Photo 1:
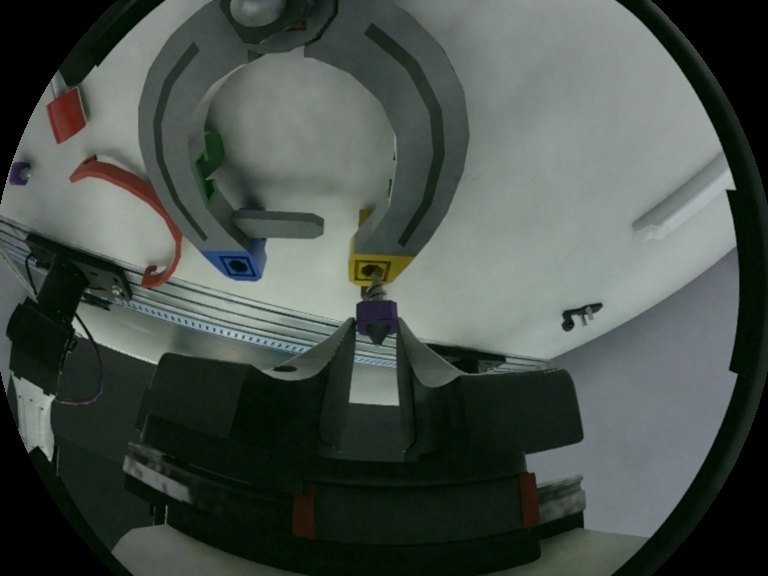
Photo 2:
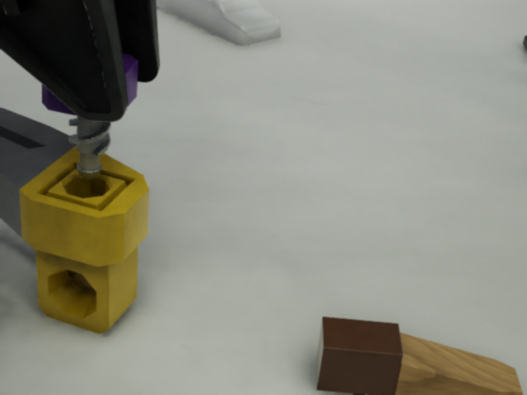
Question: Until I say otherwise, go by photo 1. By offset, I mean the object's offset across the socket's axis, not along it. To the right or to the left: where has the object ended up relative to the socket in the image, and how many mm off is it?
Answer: To the right, 3 mm
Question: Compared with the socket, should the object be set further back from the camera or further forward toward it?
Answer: Further back
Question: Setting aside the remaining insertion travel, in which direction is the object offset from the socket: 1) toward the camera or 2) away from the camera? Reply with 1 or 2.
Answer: 1
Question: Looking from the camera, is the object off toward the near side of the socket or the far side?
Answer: Near side
